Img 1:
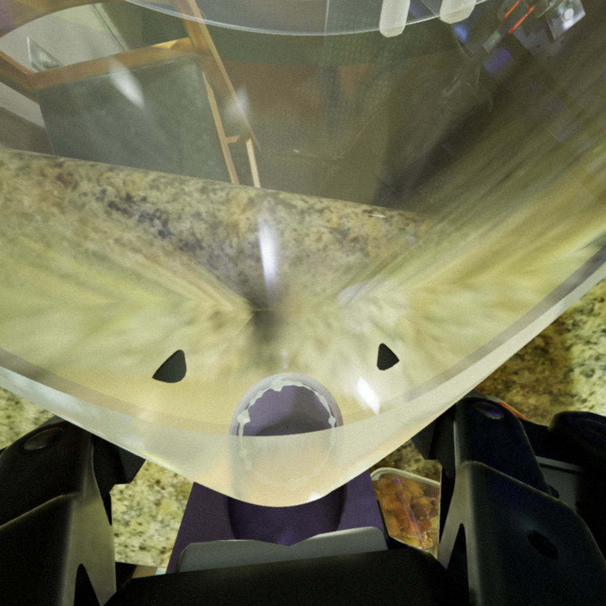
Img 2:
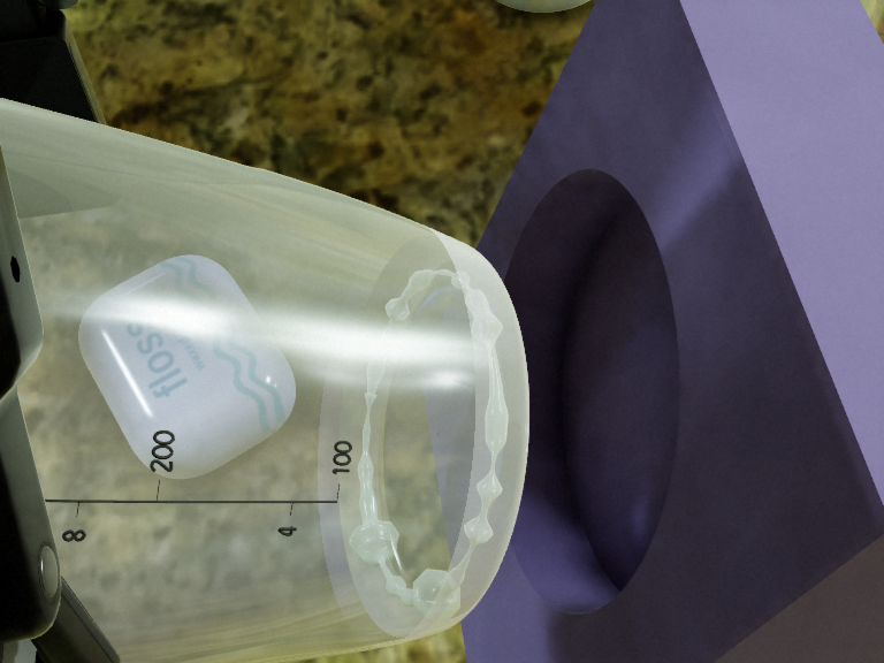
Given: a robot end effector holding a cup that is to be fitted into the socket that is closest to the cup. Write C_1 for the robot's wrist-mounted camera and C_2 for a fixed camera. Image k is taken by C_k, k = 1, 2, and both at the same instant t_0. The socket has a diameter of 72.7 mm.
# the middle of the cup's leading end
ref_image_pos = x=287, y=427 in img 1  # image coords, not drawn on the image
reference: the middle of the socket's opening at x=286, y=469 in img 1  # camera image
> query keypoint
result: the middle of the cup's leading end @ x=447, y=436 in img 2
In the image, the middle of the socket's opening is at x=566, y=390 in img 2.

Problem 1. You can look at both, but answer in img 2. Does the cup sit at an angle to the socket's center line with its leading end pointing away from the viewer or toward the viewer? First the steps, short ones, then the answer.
If it were straight, the cup would be seen about 71° from end-on
It's seen about 65° from end-on
Its rear end leans 71 - 65 = 6° toward the viewer, so its leading end points away from the viewer
Answer: away
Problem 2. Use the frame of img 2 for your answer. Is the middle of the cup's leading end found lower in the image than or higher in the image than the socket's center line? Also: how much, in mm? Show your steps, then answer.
Leading end at x=447, y=436, socket at x=566, y=390
Gap along the axis ≈ 16.1 mm
Pushed straight in, it lands at x=532, y=438
Its miss has a component of 48.7 px toward the bottom of the picture
Scale that way ≈ 5.78 px/mm
Offset = 48.7 / 5.78 = 8.4 mm
Answer: 8.4 mm lower
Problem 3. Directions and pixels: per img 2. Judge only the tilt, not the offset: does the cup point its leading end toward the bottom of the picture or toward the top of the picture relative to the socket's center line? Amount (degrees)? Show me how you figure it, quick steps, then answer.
Leading end at x=447, y=436
50 mm back along its center line: x=157, y=414
If it were straight, that would be at x=152, y=430
The difference has a component of 17.4 px toward the top of the picture
At about 6.33 px/mm, that's 17.4 / 6.33 = 2.7 mm
Its rear end leans asin(2.7 / 50) = 3° that way, so its leading end points toward the bottom of the picture
Answer: 3 degrees down
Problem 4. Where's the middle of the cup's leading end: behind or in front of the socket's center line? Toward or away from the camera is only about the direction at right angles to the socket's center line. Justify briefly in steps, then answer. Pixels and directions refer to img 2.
Img 2: leading end at x=447, y=436, socket at x=566, y=390
Img 1: leading end at x=287, y=427, socket at x=286, y=469
Let g be the gap along the axis, d the offset away from img 2's camera, and s the offset downward in img 2
s ≈ 8.4 mm
In img 2 it looks 20.5 mm out along the axis: 0.91 g + 0.42 d - 0.01 s = 20.5
In img 1 it looks 20.6 mm out along the axis: 0.31 g + 0.78 d + 0.54 s = 20.6
Solving: g = 16.1 mm, d = 14.2 mm
Answer: behind
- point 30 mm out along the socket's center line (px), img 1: x=286, y=447
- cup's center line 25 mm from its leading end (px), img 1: x=286, y=410
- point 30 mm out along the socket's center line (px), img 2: x=394, y=384
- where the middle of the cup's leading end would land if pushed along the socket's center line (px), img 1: x=287, y=440
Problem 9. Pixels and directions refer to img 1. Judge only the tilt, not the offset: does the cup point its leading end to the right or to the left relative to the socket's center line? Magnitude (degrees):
1 degree right
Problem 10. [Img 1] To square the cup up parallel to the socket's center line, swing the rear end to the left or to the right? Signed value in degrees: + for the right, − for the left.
1
